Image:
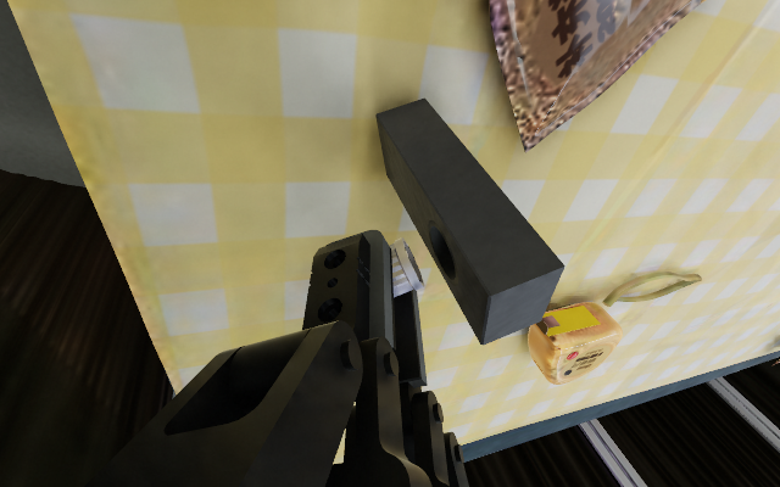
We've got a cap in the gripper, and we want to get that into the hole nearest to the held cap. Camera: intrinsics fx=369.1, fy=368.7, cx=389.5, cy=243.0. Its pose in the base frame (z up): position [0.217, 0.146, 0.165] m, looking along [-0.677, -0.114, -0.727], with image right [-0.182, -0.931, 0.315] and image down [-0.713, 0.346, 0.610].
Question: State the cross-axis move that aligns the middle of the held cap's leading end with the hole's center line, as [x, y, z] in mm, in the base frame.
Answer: [0.9, 0.0, 1.6]
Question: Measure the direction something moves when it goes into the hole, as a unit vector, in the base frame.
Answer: [0.00, -1.00, 0.00]
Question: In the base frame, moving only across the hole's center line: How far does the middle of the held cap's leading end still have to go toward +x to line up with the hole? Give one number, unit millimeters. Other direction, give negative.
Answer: 0.9
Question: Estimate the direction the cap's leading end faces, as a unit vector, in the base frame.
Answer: [0.22, -0.97, 0.14]
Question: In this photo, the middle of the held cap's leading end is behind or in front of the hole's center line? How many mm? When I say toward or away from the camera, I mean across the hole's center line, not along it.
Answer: 1.8 mm behind
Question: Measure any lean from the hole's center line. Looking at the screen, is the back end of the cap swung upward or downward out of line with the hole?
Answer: downward
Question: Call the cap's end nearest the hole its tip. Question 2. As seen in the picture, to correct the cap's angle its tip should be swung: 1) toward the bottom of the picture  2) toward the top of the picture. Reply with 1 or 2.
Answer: 1
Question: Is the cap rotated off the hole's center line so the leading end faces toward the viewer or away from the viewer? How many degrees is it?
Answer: 15° toward
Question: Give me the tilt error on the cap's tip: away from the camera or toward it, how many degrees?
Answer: Toward the camera, 15°
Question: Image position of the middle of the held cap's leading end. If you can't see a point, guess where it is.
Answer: (413, 262)
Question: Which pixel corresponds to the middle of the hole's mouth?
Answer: (442, 253)
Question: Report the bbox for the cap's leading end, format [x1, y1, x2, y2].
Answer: [402, 237, 424, 287]
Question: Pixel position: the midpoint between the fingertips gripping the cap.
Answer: (369, 282)
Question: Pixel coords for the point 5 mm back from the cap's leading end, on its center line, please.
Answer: (399, 268)
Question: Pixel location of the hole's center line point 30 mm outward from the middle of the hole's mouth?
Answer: (351, 287)
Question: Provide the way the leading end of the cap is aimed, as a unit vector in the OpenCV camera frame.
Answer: [0.90, -0.41, -0.14]
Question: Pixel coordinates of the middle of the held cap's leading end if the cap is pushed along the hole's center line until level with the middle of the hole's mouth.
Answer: (440, 251)
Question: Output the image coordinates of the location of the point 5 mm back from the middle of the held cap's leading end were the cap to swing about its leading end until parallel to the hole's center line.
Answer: (398, 267)
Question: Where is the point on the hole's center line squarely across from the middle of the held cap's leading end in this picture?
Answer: (414, 263)
